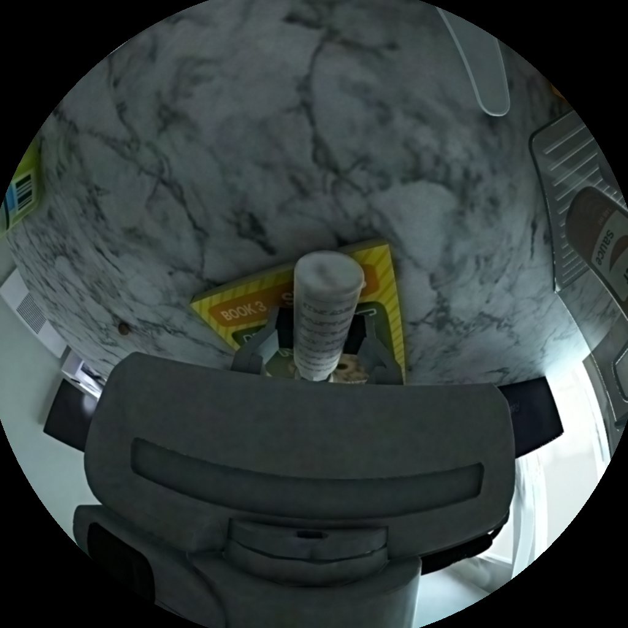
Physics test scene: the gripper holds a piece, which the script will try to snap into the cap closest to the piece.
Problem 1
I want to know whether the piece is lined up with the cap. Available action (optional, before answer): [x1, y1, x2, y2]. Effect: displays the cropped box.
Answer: [190, 290, 350, 450]
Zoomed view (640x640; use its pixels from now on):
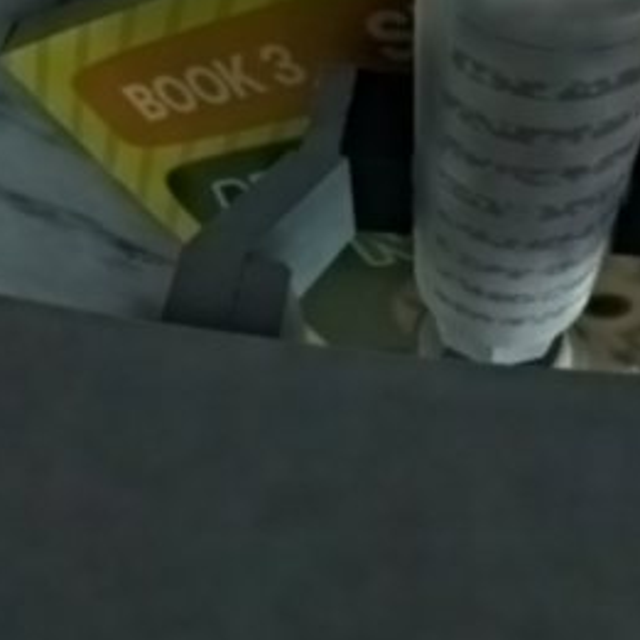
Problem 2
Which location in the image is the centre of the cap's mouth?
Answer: (484, 335)
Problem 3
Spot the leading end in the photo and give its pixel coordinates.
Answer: (498, 306)
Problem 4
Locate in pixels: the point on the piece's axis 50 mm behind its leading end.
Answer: (526, 129)
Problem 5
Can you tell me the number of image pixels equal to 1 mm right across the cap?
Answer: 5.5
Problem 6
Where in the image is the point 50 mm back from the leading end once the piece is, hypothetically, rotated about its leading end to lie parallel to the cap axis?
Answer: (429, 111)
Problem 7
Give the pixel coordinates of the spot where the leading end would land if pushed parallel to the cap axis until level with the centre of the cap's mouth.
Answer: (508, 334)
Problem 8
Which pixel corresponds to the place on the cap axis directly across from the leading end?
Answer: (473, 307)
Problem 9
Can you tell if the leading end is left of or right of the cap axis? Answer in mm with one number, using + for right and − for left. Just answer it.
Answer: 4.1
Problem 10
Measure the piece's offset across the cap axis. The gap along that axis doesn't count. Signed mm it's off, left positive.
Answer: -4.1 mm
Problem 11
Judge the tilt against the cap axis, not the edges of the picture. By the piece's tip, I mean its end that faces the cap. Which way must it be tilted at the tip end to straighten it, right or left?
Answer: right
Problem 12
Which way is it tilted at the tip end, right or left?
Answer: left
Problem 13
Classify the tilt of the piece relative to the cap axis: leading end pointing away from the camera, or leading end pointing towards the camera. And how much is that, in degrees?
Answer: away, 9.0 degrees
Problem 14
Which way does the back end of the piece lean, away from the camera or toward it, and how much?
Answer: Toward the camera, 9.0 degrees.
